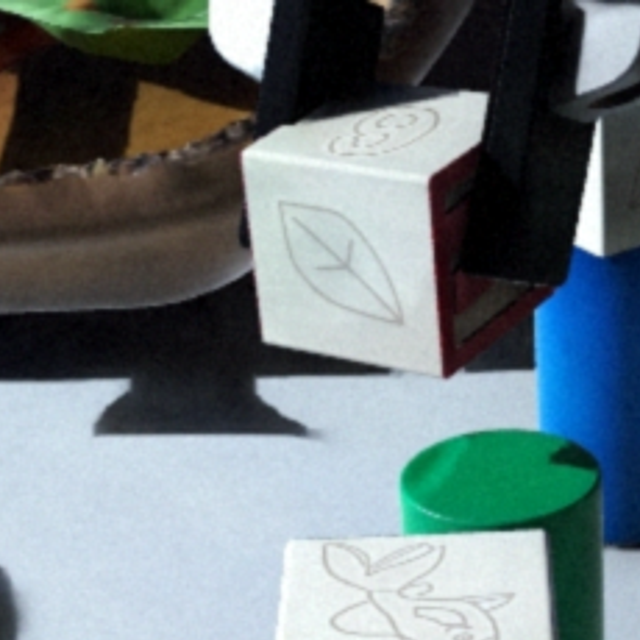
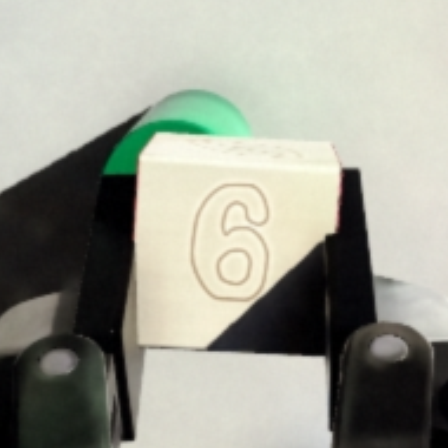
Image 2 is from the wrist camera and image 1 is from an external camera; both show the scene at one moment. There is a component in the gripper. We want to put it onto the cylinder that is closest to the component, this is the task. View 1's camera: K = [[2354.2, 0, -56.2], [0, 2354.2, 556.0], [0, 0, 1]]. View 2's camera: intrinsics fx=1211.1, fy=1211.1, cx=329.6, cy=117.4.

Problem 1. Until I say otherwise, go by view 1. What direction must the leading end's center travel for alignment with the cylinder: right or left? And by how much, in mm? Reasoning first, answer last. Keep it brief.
Leading end at (408, 321), cylinder at (499, 473)
Gap along the axis ≈ 22.1 mm
Pushed straight on, it lands at (415, 456)
Its miss has a component of 83.7 px left
Scale that way ≈ 6.97 px/mm
Offset = 83.7 / 6.97 = 12.0 mm
=> Right, 12.0 mm

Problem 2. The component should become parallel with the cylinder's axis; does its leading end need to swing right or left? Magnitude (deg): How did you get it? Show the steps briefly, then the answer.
Leading end at (408, 321)
30 mm back along its center line: (393, 124)
If it were straight, that would be at (399, 122)
The difference has a component of 5.7 px left
At about 7.4 px/mm, that's 5.7 / 7.4 = 0.8 mm
Its tail end leans asin(0.8 / 30) = 2° that way, so its leading end points right
=> Left, 2°

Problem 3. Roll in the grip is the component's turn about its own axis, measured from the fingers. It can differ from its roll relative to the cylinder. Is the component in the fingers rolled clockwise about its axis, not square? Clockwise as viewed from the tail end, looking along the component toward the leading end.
Yes

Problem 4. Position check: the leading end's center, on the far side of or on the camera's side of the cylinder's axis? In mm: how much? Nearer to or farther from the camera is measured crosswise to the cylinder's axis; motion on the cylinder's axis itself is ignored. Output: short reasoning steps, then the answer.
View 1: leading end at (408, 321), cylinder at (499, 473)
View 2: leading end at (238, 220), cylinder at (171, 195)
Let g be the gap along the axis, d the offset away from view 1's camera, and s the offset to the right in view 1
s ≈ -12.0 mm
In view 1 it looks 22.4 mm out along the axis: 0.88 g + 0.47 d + 0.01 s = 22.4
In view 2 it looks 12.3 mm across the axis (right is positive): 0.8 d - 0.6 s = 12.3
Solving: g = 22.2 mm, d = 6.4 mm
=> Far side, 6.4 mm

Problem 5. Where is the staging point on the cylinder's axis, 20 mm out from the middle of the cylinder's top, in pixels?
(496, 348)

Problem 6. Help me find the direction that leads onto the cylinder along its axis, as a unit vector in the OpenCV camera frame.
[0.14, 0.86, 0.48]

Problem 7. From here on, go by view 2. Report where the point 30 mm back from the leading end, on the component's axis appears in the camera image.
(233, 259)

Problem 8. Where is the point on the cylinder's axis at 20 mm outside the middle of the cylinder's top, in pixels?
(161, 218)

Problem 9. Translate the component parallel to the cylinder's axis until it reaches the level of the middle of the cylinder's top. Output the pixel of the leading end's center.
(242, 194)
